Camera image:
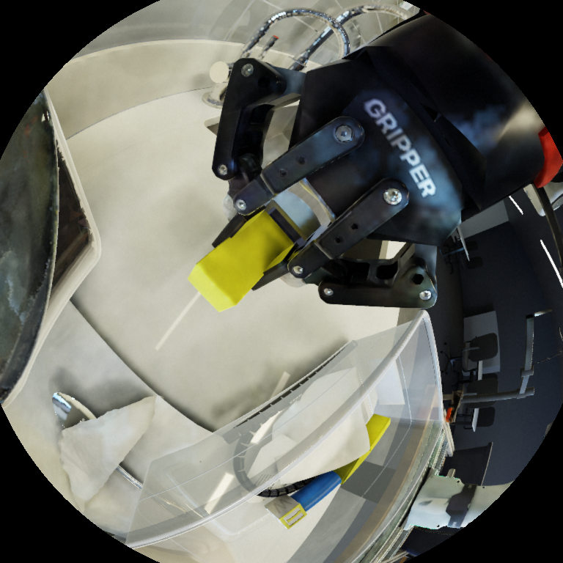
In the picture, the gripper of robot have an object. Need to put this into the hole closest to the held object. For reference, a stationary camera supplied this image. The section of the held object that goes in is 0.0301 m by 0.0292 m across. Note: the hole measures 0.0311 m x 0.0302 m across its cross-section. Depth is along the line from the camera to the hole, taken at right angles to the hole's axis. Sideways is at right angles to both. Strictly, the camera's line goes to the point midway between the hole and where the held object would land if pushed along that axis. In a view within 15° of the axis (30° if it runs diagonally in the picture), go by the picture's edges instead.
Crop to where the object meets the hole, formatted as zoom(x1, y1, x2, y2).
zoom(180, 180, 340, 340)
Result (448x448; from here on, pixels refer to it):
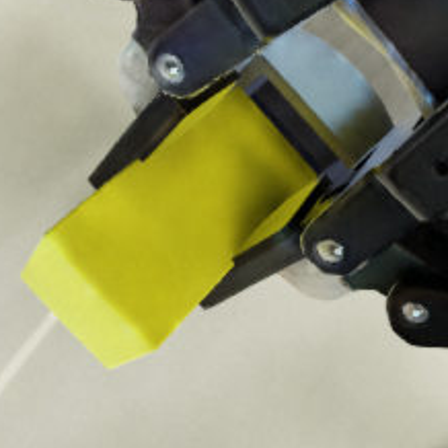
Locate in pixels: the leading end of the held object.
[248, 154]
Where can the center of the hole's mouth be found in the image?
[271, 150]
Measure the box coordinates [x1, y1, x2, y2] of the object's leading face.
[185, 81, 319, 217]
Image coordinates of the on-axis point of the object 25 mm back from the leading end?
[187, 209]
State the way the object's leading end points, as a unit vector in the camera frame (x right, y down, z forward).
[0.52, -0.64, 0.57]
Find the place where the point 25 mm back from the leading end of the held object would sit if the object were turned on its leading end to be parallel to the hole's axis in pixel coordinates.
[187, 209]
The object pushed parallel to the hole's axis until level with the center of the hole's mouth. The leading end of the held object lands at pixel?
[248, 154]
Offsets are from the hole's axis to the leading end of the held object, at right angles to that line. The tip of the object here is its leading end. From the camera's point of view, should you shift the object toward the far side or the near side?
The near side
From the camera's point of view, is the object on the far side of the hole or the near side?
The far side
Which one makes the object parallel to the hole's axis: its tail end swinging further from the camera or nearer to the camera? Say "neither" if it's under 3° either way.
neither
